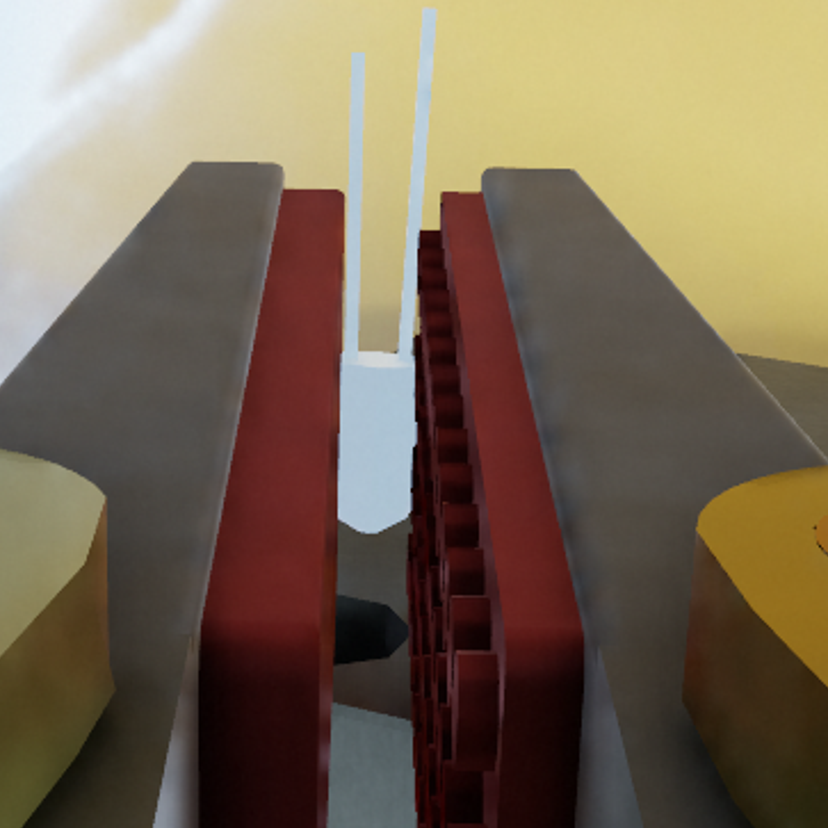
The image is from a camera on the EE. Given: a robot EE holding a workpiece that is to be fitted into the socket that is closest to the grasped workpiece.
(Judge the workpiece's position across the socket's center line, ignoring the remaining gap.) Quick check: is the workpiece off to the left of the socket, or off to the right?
It's off to the right.

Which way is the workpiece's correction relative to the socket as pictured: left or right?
Left

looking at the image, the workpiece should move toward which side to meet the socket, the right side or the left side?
the left side

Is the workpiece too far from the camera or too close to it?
Too close to the camera, by 6.4 mm.

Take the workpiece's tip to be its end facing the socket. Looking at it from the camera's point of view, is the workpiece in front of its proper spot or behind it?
front

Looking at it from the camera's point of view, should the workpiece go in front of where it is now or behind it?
behind

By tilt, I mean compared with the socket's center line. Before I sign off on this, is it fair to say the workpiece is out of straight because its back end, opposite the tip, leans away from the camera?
Yes

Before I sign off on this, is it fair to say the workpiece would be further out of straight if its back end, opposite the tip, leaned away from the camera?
Yes
